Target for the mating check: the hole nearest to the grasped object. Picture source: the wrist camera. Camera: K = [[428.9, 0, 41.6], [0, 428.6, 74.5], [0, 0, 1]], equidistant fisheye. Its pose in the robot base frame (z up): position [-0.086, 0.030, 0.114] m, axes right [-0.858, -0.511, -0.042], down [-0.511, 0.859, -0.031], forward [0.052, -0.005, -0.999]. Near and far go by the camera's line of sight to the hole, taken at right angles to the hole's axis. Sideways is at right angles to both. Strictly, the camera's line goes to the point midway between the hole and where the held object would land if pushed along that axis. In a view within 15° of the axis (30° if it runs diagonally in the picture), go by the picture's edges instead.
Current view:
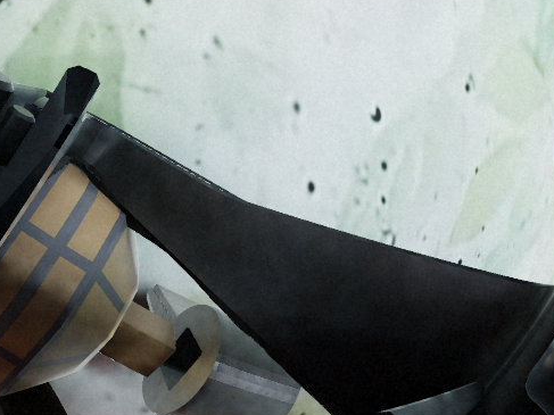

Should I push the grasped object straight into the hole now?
Not yet. Swing the grasped object's rear end 5° toward the bottom of the picture and 6° toward the viewer, pivoting on its leading end. Twist it 9° anticlockwise, as seen from its rear end. Shift the grasped object 2.3 mm toward the viewer. Then guide it straight in.

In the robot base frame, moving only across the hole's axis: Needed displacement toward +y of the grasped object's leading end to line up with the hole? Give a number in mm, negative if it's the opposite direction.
-1.0

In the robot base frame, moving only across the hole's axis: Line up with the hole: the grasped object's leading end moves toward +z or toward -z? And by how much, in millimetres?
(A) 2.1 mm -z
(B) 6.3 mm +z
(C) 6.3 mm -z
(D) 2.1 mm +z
D

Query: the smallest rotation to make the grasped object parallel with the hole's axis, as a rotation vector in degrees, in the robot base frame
[0, -8, 2]

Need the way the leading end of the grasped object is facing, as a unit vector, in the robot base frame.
[-0.99, 0.03, 0.14]

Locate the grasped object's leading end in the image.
[162, 351]

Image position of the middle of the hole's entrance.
[179, 358]

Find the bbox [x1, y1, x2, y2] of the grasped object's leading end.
[147, 324, 177, 379]

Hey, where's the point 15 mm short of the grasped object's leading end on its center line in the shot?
[80, 305]

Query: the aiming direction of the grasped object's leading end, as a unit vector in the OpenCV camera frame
[0.83, 0.52, -0.19]

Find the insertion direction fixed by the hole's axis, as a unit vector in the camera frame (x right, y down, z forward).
[0.86, 0.51, -0.05]

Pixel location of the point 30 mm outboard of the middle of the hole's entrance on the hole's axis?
[1, 273]

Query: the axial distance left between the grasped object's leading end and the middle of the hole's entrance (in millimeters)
2.0

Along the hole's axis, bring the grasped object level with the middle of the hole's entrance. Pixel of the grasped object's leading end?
[172, 355]

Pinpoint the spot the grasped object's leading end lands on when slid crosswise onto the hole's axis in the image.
[168, 354]
